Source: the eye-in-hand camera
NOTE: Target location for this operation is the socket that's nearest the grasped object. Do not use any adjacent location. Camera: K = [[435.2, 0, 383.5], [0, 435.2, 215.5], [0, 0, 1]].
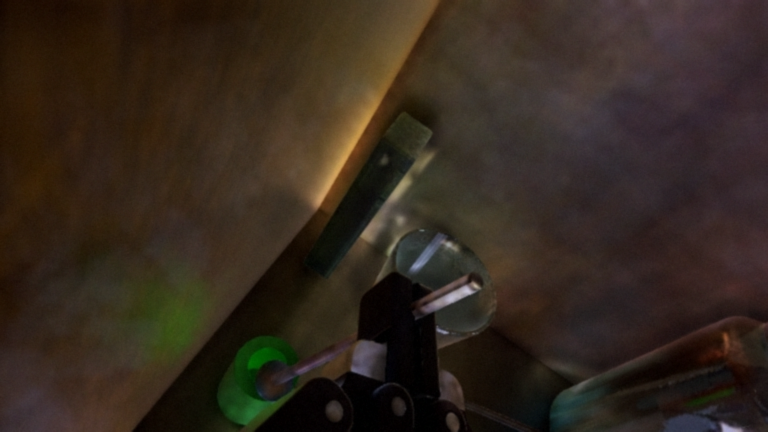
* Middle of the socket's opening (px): (268, 367)
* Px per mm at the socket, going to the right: 2.0
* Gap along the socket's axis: 4 mm
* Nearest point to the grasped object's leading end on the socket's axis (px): (270, 364)
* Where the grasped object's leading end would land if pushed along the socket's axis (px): (271, 383)
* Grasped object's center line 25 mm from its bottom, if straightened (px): (289, 361)
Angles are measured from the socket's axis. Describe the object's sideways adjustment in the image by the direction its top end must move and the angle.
Left, 8°
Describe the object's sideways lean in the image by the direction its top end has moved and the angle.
Right, 8°
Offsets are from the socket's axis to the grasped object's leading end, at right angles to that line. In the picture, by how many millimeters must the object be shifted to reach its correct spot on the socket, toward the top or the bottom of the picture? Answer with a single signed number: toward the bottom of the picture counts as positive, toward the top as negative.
-8 mm
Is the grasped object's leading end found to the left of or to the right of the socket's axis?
Right
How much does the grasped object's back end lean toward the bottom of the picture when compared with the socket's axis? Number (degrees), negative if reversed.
6
